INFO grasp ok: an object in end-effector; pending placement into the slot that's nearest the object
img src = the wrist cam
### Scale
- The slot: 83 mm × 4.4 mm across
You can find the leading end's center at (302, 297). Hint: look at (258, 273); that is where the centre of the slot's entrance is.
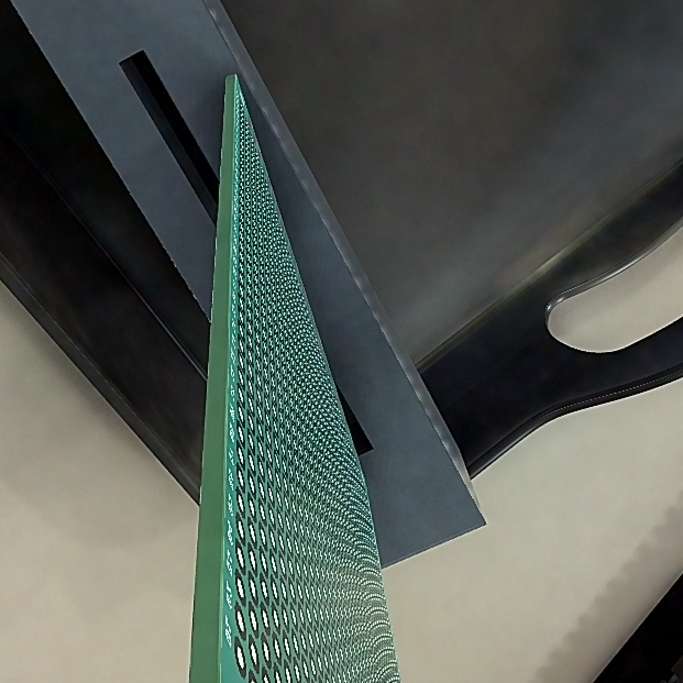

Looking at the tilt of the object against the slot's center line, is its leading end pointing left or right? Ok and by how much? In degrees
0.9 degrees right
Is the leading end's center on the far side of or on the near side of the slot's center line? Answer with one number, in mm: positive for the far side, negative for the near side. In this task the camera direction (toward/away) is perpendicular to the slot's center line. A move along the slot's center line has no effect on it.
+5.2
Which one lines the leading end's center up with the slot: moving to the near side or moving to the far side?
Near side
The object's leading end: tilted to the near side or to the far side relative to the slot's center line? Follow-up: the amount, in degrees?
0.6 degrees to the near side
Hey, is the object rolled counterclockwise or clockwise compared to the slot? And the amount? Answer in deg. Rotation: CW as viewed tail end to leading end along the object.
10.9 degrees clockwise
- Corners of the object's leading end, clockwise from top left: (226, 76), (235, 73), (365, 479), (356, 482)
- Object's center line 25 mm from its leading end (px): (311, 374)
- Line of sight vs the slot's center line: 24.7 degrees
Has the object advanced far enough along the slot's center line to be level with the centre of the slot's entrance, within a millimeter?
Yes
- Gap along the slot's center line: 0.4 mm
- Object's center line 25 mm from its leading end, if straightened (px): (314, 372)
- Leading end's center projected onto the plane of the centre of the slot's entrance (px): (302, 297)
